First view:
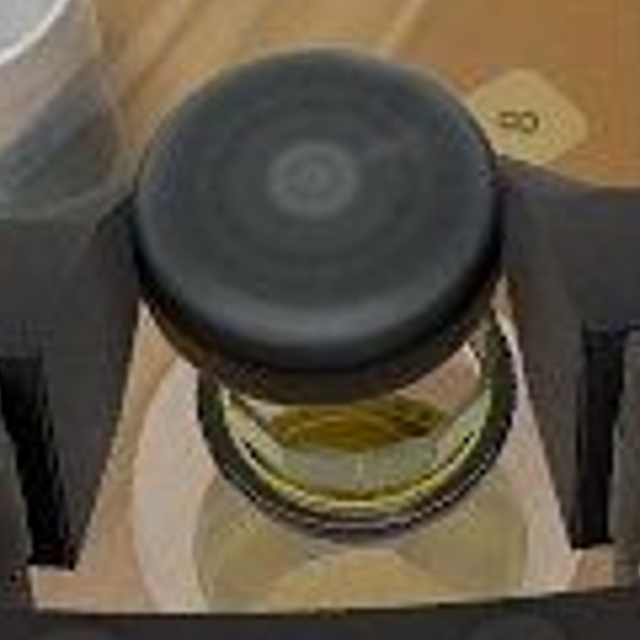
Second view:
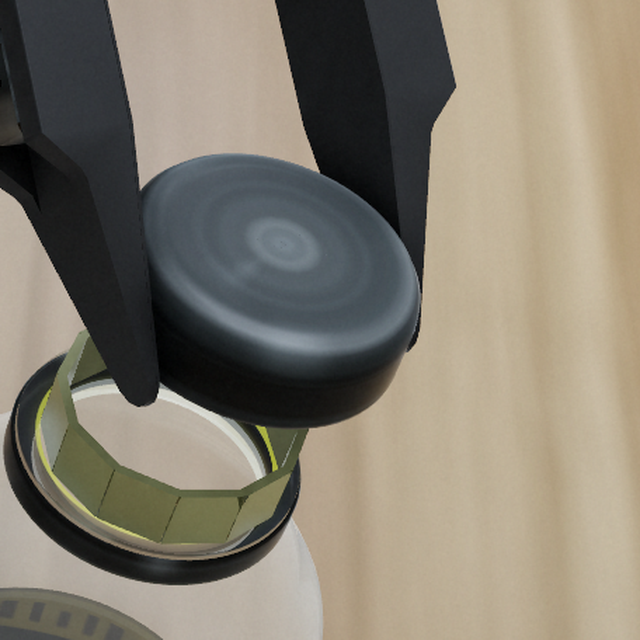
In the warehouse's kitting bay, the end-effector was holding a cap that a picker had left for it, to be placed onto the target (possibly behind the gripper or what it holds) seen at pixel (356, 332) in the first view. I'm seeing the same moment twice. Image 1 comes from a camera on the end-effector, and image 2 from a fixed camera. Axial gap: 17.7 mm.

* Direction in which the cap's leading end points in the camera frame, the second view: [-0.38, 0.72, 0.59]
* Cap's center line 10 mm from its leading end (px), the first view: (315, 196)
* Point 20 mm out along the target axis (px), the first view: (354, 248)
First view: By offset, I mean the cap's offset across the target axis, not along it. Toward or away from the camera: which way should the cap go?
Toward the camera
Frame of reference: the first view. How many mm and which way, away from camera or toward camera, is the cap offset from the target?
2 mm away from the camera.
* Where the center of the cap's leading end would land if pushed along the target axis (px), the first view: (325, 319)
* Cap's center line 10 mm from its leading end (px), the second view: (275, 262)
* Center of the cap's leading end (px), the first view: (319, 245)
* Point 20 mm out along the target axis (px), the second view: (225, 298)
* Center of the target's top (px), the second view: (184, 401)
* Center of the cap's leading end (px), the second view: (252, 316)
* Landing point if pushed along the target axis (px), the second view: (214, 406)
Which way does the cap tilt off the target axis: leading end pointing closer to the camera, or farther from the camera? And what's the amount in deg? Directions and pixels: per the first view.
0°
